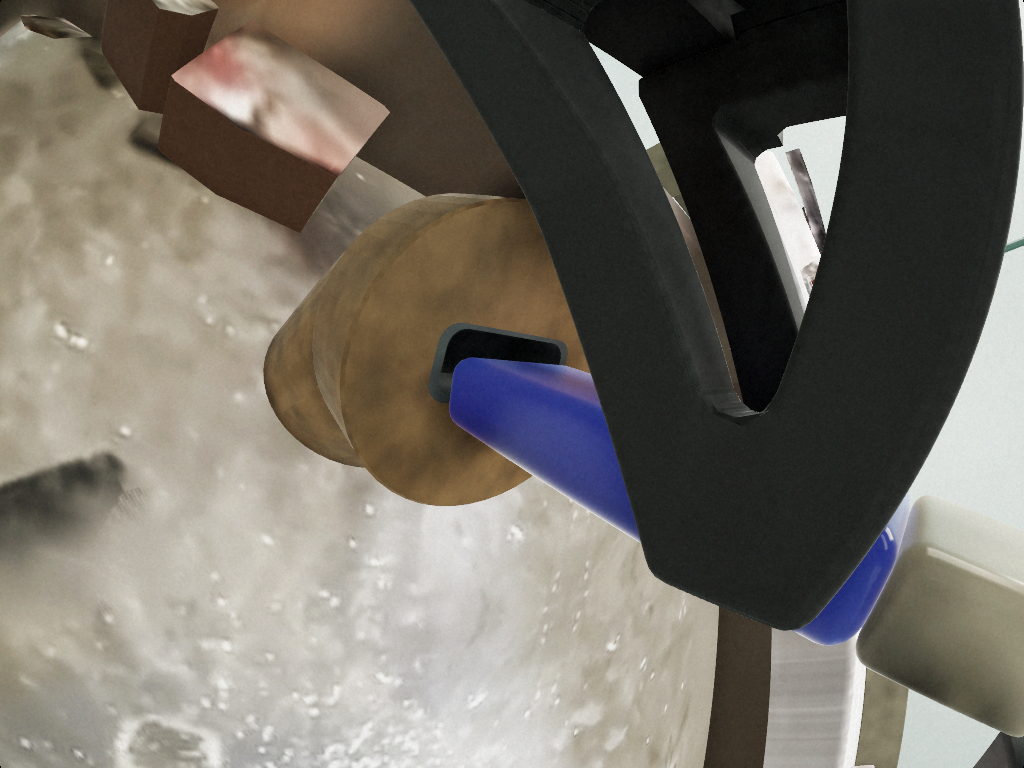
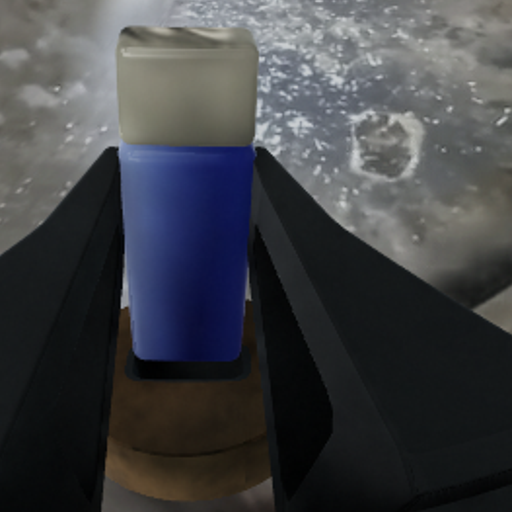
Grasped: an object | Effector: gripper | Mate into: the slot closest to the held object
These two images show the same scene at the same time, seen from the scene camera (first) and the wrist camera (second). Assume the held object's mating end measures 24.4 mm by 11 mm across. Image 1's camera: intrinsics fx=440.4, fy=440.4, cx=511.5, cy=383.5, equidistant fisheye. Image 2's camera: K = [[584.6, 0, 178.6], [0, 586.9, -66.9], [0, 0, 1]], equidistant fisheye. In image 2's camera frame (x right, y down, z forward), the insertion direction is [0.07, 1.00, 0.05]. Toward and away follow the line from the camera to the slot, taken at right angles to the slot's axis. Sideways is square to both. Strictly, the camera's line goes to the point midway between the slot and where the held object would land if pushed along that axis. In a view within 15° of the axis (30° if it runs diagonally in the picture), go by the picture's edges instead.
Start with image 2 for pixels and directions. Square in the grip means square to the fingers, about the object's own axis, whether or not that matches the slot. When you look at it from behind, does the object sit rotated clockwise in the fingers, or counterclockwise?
clockwise
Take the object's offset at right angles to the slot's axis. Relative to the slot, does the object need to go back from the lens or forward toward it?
Forward toward the lens, 3.1 mm.
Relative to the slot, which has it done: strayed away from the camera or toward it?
away
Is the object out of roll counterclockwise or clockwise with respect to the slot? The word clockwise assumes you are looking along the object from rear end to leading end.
counterclockwise
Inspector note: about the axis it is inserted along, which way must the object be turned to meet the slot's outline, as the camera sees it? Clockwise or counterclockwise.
clockwise
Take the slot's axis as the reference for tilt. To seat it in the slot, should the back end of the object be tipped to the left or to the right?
left
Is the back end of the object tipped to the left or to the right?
right
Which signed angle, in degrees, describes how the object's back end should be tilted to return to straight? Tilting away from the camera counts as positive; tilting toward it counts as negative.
+9°
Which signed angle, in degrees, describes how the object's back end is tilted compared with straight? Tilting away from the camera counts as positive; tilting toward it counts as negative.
-9°
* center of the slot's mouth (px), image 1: (505, 369)
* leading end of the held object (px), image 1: (508, 390)
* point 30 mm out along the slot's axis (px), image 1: (644, 456)
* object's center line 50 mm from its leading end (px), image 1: (798, 521)
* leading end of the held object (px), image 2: (186, 348)
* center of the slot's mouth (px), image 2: (187, 362)
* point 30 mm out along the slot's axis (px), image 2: (178, 262)
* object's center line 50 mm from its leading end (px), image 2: (190, 182)
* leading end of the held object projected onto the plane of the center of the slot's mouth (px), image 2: (187, 354)
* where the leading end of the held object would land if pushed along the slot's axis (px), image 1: (501, 385)
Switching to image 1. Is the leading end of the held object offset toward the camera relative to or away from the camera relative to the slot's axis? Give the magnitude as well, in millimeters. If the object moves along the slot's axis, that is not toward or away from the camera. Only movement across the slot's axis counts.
away, 1.4 mm
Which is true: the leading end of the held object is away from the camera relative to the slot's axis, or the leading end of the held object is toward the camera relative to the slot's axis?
away
